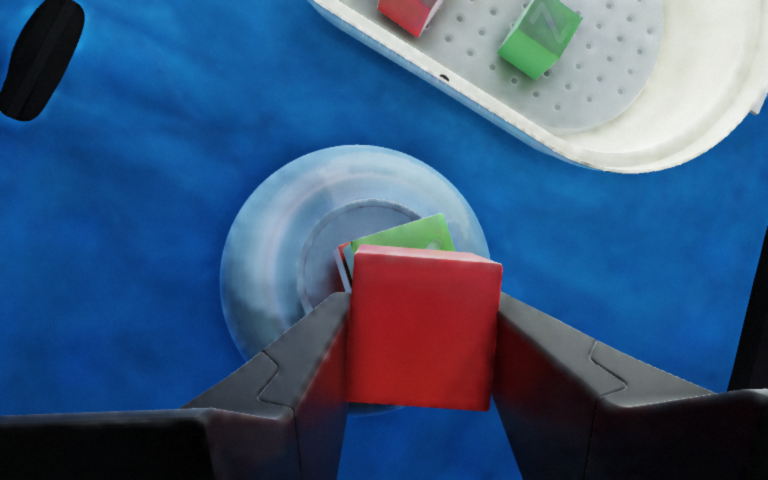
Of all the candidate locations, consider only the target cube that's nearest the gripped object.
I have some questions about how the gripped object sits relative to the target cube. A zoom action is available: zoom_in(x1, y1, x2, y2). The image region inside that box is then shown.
zoom_in(250, 140, 580, 470)
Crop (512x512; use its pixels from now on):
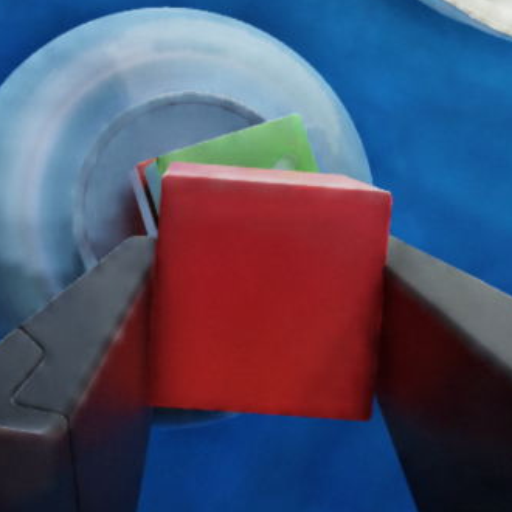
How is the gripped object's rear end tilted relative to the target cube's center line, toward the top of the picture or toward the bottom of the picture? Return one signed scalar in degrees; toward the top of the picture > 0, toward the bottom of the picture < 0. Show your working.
Leading end at (250, 256)
20 mm back along its center line: (261, 283)
If it were straight, that would be at (282, 262)
The difference has a component of 20.8 px toward the bottom of the picture
At about 7.24 px/mm, that's 20.8 / 7.24 = 2.9 mm
Its rear end leans asin(2.9 / 20) = 8° that way, so its leading end points toward the top of the picture
=> -8
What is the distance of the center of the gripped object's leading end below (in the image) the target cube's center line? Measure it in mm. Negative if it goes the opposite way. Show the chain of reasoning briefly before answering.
Leading end at (250, 256), target cube at (254, 209)
Gap along the axis ≈ 13.4 mm
Pushed straight on, it lands at (234, 253)
Its miss has a component of 44.2 px toward the bottom of the picture
Scale that way ≈ 5.42 px/mm
Offset = 44.2 / 5.42 = 8.2 mm
=> 8.2
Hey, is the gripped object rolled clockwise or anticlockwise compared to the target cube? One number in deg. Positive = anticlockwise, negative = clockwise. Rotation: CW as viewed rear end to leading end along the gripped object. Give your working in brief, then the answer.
Across its leading end, its midline runs from (162, 250) to (338, 263)
Matched to the target cube, that would run from (166, 283) to (334, 230)
So it's rolled about 22° clockwise
=> -22
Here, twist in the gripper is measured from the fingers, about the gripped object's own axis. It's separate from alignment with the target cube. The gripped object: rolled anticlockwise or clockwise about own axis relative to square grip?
clockwise
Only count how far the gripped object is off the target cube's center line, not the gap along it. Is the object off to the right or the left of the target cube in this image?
The left
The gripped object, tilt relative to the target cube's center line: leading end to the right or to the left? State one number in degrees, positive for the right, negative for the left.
8
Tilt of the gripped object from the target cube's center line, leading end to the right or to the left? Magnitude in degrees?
8° right
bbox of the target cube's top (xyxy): [154, 111, 350, 313]
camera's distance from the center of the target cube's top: 13.8 cm
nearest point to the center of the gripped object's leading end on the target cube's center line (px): (272, 207)
